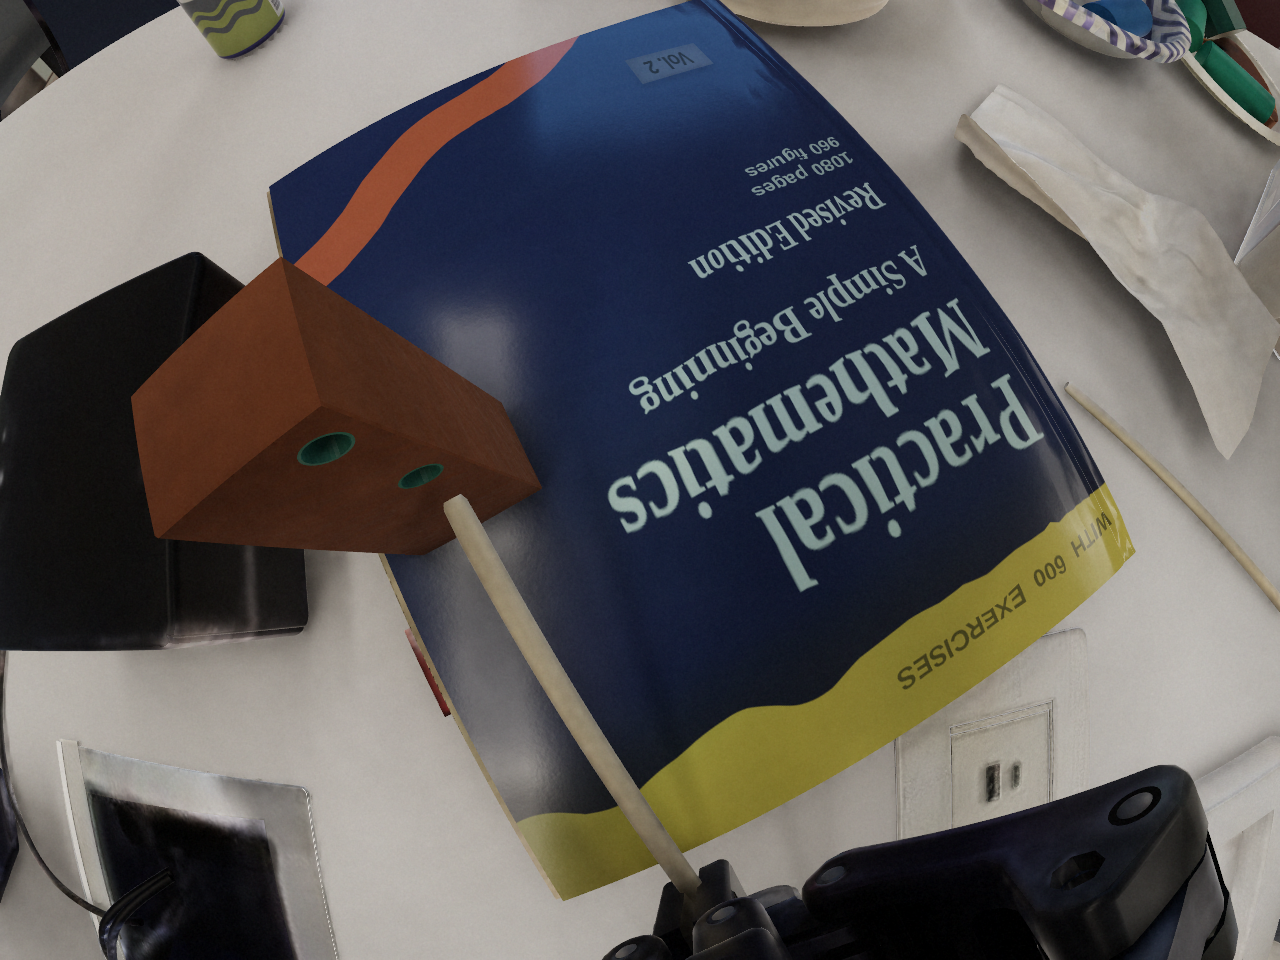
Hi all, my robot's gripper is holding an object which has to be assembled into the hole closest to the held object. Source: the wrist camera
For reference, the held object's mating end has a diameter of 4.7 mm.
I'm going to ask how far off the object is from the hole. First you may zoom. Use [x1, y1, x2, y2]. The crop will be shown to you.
[320, 390, 590, 660]
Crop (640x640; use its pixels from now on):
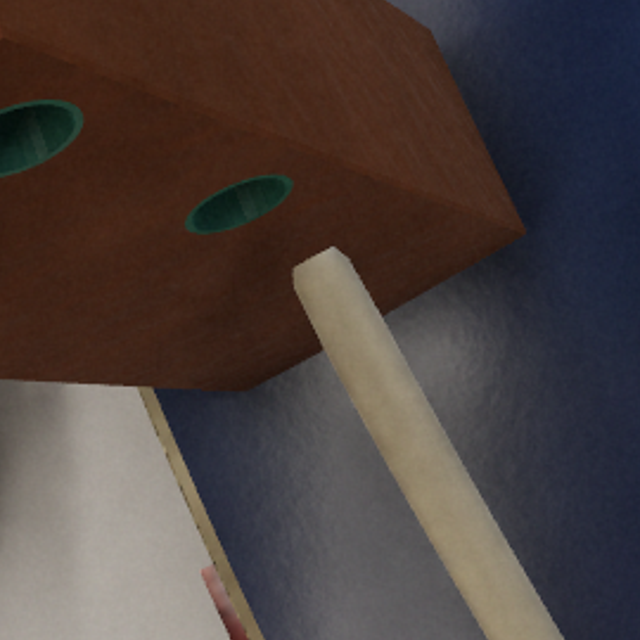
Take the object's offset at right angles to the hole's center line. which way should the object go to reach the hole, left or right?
left
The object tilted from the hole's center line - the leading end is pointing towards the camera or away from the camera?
towards
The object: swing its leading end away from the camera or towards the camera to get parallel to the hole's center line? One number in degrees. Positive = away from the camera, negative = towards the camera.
16.9
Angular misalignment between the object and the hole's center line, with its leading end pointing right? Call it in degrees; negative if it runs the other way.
-4.4
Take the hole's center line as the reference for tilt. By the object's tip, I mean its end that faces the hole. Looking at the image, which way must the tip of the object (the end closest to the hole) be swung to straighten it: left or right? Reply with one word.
right
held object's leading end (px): x=312, y=257
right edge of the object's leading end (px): x=340, y=242
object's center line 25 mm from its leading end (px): x=483, y=566
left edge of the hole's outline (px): x=192, y=225
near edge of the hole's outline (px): x=231, y=187
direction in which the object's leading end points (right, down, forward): [-0.45, -0.89, -0.11]
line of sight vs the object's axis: 89.5 degrees
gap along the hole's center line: 6 mm
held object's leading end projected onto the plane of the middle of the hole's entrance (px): x=281, y=184
